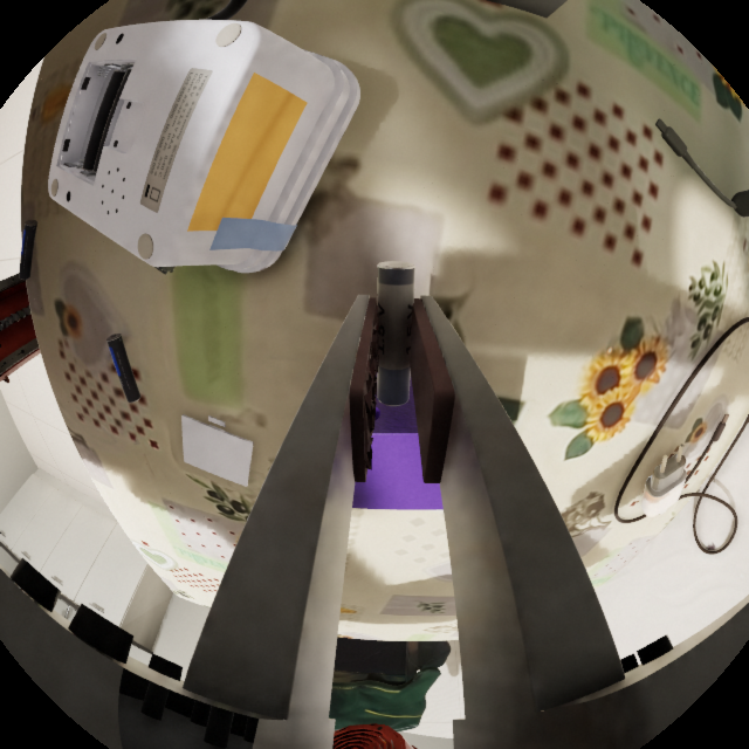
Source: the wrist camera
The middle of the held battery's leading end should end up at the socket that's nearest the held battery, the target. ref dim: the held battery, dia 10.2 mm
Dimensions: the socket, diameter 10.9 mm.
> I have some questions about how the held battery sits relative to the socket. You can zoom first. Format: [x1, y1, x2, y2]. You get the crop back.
[280, 270, 470, 460]
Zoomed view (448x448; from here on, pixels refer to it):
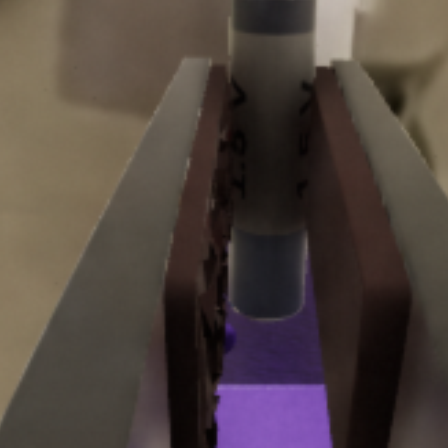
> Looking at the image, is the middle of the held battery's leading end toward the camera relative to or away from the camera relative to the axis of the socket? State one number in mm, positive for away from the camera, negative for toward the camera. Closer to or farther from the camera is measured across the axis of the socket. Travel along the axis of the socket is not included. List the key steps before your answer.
Leading end at (266, 309), socket at (198, 339)
Gap along the axis ≈ 4.4 mm
Pushed straight in, it lands at (268, 335)
Its miss has a component of 3.3 px toward the camera
Scale that way ≈ 4.1 px/mm
Offset = 3.3 / 4.1 = 0.8 mm
=> -0.8
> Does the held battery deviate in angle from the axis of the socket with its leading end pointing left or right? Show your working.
Leading end at (266, 309)
30 mm back along its center line: (271, 99)
If it were straight, that would be at (249, 100)
The difference has a component of 22.4 px right
At about 8.25 px/mm, that's 22.4 / 8.25 = 2.7 mm
Its rear end leans asin(2.7 / 30) = 5° that way, so its leading end points left
=> left
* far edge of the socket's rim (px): (197, 318)
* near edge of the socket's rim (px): (199, 363)
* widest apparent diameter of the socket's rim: 76 px
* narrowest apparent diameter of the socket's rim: 44 px
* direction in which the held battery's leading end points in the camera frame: [0.00, 0.88, 0.48]
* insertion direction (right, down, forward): [0.09, 0.87, 0.48]
